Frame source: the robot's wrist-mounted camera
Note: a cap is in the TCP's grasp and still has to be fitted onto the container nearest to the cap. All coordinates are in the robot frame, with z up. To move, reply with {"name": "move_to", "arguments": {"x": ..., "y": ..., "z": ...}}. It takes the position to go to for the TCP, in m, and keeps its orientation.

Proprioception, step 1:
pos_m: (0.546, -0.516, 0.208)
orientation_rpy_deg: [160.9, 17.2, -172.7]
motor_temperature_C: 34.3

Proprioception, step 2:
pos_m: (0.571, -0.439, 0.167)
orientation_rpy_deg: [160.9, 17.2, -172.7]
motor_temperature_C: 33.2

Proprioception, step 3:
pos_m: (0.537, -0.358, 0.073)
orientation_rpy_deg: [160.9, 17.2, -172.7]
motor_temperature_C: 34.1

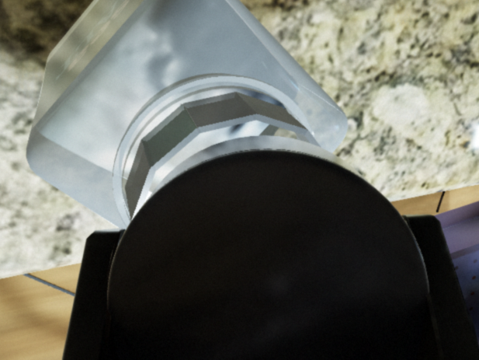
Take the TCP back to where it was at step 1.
{"name": "move_to", "arguments": {"x": 0.546, "y": -0.516, "z": 0.208}}
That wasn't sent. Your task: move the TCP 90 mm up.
{"name": "move_to", "arguments": {"x": 0.537, "y": -0.358, "z": 0.163}}
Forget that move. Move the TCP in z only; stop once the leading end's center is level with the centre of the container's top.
{"name": "move_to", "arguments": {"x": 0.537, "y": -0.358, "z": 0.058}}
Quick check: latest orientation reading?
[160.9, 17.2, -172.7]
